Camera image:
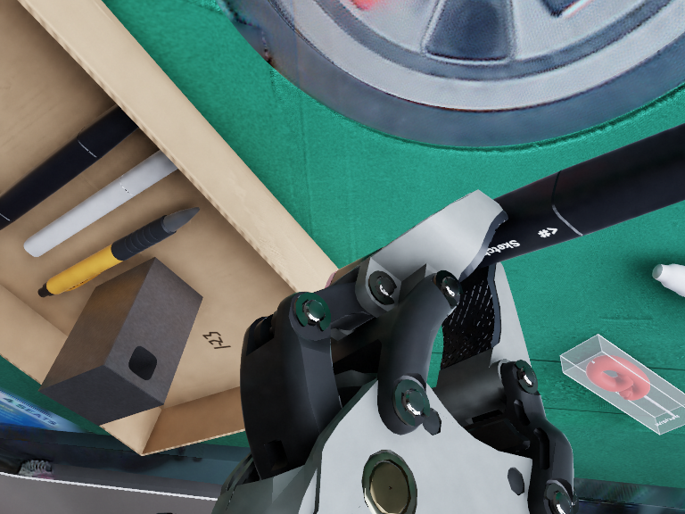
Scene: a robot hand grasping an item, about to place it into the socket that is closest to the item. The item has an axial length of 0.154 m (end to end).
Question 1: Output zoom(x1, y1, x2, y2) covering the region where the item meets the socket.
zoom(90, 150, 400, 460)
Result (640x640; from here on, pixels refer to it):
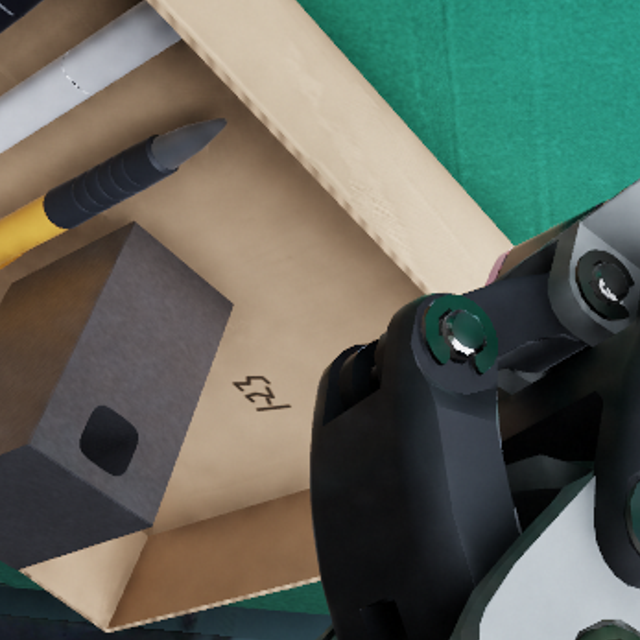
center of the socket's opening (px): [109, 440]
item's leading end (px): [512, 287]
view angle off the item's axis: 33.4°
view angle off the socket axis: 40.7°
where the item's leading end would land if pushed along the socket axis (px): [112, 440]

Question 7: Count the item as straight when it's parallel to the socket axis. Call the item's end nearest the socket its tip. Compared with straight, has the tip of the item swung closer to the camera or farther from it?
farther

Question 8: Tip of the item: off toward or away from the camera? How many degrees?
Away, 27.3°

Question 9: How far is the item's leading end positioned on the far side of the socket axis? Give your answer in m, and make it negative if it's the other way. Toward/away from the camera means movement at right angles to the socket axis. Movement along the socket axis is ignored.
0.001

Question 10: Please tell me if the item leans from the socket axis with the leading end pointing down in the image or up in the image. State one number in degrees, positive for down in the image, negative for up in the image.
-0.4

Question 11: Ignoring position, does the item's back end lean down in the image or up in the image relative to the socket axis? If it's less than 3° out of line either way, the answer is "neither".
neither
